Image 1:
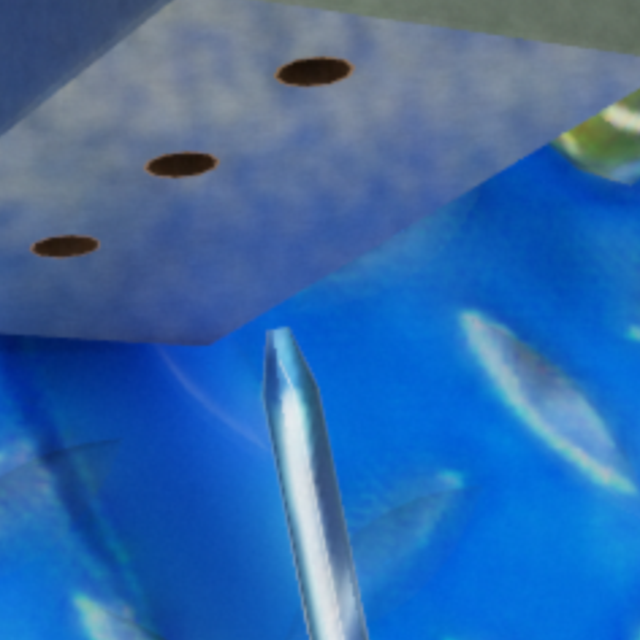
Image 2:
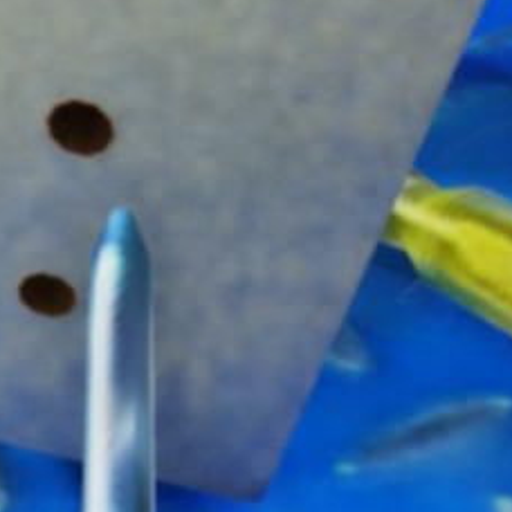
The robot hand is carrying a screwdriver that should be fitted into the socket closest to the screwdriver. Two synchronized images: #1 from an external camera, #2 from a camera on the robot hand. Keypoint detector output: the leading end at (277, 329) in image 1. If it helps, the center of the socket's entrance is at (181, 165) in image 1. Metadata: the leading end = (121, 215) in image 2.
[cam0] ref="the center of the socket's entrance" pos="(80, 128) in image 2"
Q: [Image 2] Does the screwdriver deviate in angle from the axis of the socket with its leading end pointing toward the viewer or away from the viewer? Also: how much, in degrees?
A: 7 degrees toward

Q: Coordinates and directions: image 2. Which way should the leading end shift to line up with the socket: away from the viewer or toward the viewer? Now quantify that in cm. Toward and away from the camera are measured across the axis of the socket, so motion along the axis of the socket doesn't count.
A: 0.4 cm away

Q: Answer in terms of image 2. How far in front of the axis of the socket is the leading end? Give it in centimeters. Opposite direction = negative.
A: 0.4
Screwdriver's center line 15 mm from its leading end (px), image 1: (307, 476)
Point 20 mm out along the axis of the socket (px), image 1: (205, 352)
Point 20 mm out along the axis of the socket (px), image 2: (47, 235)
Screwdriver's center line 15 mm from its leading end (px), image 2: (121, 331)
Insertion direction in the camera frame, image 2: [0.14, -0.73, 0.67]
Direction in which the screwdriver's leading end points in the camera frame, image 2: [0.00, -0.83, 0.55]
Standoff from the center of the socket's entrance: 1.8 cm
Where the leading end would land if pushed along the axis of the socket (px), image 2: (145, 118)
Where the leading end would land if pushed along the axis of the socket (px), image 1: (254, 159)

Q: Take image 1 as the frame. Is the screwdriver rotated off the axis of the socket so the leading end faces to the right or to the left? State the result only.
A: Left

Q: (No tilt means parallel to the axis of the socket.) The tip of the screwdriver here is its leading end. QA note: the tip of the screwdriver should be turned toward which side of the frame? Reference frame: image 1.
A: Right
